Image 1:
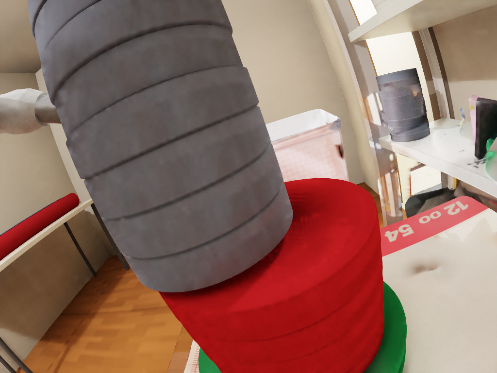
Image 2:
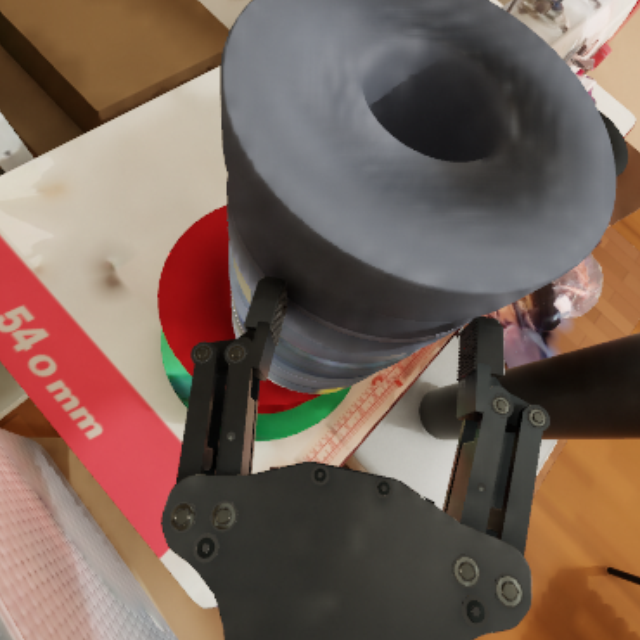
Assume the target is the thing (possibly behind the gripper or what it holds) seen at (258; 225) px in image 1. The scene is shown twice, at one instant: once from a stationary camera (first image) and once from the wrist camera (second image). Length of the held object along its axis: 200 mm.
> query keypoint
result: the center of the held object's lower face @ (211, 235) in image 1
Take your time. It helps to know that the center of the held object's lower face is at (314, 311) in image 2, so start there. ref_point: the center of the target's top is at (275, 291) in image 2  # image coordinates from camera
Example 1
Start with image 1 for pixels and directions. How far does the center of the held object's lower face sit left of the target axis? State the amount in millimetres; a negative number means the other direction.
35

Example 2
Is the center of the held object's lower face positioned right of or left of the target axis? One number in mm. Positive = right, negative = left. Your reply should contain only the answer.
-35

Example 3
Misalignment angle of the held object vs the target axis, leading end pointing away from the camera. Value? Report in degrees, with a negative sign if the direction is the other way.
2

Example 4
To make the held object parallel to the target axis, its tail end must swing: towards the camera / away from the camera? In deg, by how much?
2° away

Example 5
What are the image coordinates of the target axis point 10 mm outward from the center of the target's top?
(253, 213)

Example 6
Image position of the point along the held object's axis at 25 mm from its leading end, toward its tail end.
(197, 205)

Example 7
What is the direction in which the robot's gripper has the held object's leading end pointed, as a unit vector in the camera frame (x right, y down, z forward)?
[0.33, 0.89, 0.31]

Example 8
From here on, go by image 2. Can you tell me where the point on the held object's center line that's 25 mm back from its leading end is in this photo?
(321, 300)

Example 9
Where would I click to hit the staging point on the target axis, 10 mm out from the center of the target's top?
(276, 286)

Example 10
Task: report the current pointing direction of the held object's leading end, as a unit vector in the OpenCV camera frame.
[-0.22, 0.37, 0.90]

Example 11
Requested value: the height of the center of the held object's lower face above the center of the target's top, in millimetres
7

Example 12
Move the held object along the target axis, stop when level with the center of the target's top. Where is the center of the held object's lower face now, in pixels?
(313, 314)

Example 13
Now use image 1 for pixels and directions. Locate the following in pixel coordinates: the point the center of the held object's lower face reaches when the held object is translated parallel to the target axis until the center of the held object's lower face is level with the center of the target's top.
(214, 242)

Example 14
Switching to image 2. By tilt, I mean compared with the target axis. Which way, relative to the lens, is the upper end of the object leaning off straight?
Away from the lens
